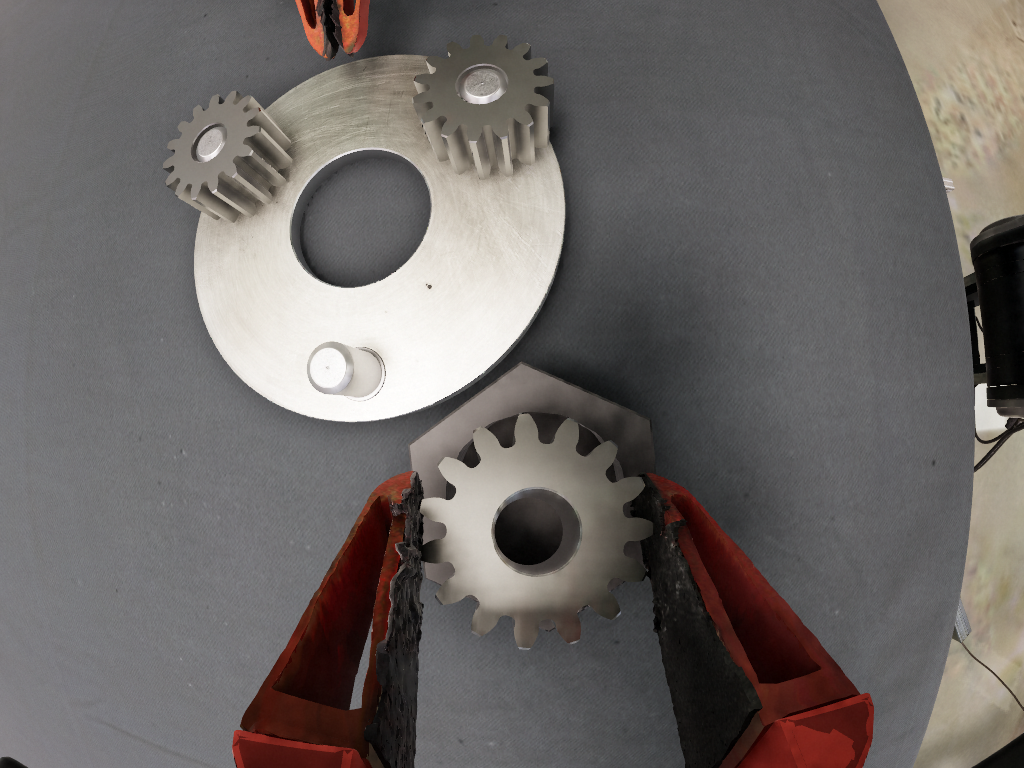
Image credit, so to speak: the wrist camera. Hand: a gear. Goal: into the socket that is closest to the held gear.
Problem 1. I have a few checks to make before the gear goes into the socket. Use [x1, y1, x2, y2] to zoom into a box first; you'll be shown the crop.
[430, 300, 820, 690]
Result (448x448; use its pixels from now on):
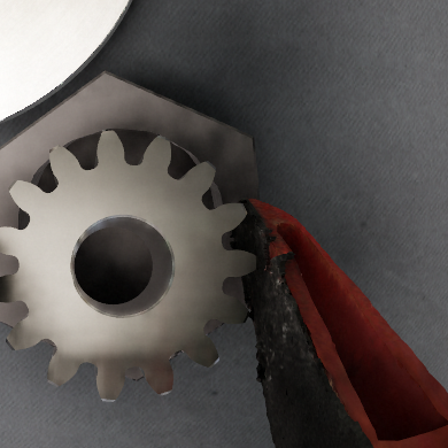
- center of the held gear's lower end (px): (113,265)
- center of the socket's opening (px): (122,233)
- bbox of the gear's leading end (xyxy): [5, 159, 219, 371]
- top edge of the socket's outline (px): (122,127)
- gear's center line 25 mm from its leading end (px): (122,266)
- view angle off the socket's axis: 11°
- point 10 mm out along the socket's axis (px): (121,243)
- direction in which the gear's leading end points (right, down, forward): [-0.03, 0.28, 0.96]
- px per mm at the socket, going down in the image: 4.7
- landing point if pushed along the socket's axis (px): (114,254)

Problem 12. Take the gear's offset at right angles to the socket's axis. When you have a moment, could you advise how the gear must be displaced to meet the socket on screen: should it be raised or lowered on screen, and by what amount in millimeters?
Raised, 4.5 mm

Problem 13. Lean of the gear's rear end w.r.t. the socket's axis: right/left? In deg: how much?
right, 4°

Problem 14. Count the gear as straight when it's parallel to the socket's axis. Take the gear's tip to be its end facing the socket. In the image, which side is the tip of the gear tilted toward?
Left

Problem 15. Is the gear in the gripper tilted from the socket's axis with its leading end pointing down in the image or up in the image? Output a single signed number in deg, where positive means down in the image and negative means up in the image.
13
